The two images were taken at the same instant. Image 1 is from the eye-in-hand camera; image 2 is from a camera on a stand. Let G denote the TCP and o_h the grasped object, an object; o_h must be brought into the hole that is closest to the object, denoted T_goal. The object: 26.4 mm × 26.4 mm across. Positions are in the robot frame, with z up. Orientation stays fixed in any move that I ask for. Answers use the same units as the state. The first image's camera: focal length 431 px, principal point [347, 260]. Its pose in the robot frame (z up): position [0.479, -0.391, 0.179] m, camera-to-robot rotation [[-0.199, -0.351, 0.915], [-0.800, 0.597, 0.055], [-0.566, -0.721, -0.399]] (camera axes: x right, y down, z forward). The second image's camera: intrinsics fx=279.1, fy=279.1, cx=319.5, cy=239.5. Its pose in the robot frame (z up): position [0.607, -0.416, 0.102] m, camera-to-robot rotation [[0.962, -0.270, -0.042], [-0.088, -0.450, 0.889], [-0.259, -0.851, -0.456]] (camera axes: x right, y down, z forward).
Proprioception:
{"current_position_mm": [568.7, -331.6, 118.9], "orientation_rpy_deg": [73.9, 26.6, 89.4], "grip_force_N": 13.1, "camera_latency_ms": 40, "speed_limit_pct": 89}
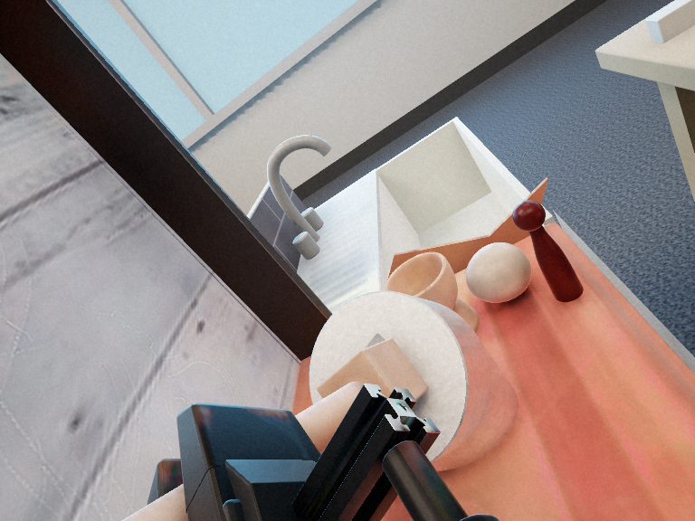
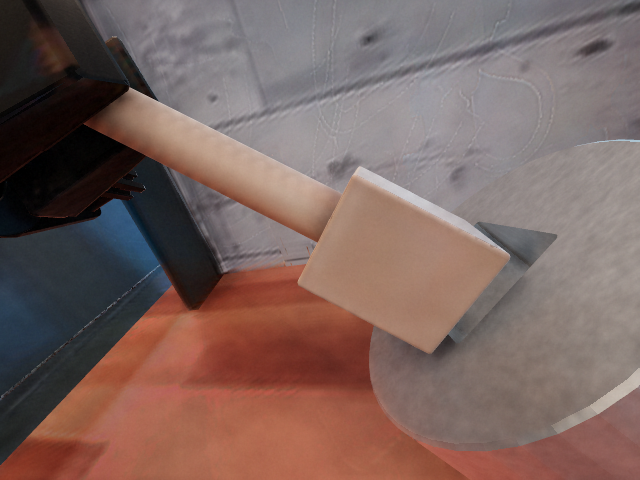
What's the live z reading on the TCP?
118.9
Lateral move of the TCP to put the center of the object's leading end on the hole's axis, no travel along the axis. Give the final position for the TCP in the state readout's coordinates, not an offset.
[572.7, -325.8, 120.0]
